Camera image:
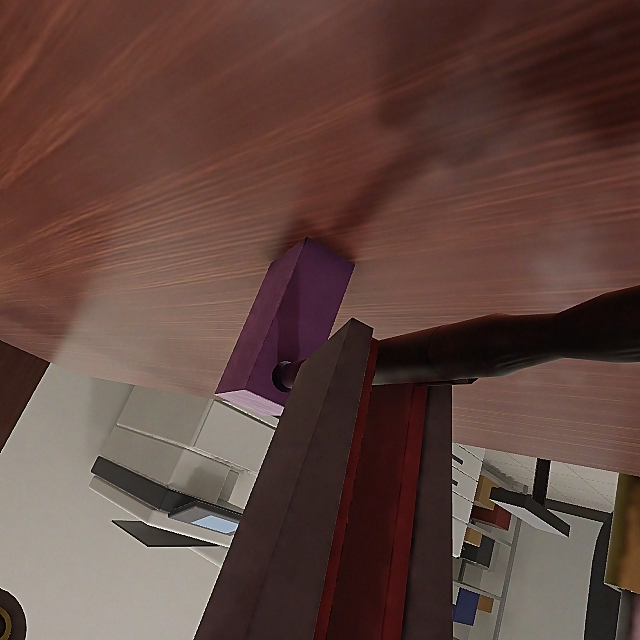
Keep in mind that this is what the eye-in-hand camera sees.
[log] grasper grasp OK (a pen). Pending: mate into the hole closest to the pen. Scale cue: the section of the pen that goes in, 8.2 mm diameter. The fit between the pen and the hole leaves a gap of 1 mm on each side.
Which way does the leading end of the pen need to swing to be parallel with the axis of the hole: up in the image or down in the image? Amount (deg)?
down, 1°
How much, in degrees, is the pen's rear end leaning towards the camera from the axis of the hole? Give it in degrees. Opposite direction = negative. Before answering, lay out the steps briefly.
Leading end at [291, 375]
50 mm back along its center line: [354, 366]
If it were straight, that would be at [375, 360]
The difference has a component of 20.7 px closer to the camera
At about 3.68 px/mm, that's 20.7 / 3.68 = 5.6 mm
Its rear end leans asin(5.6 / 50) = 6° that way, so its leading end points farther from the camera
So: 6
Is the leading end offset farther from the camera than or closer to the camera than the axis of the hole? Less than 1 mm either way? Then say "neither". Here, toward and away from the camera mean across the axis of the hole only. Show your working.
Leading end at [291, 375], hole at [286, 376]
Gap along the axis ≈ 3.5 mm
Pushed straight in, it lands at [287, 376]
Its miss has a component of 0.8 px farther from the camera
Scale that way ≈ 2.84 px/mm
Offset = 0.8 / 2.84 = 0.3 mm
So: neither
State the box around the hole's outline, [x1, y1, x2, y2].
[271, 361, 300, 392]
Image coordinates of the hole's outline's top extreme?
[283, 361]
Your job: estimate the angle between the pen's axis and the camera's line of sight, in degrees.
17°
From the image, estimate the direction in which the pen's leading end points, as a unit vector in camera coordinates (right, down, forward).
[-0.34, 0.15, 0.93]
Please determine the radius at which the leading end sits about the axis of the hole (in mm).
0.3 mm
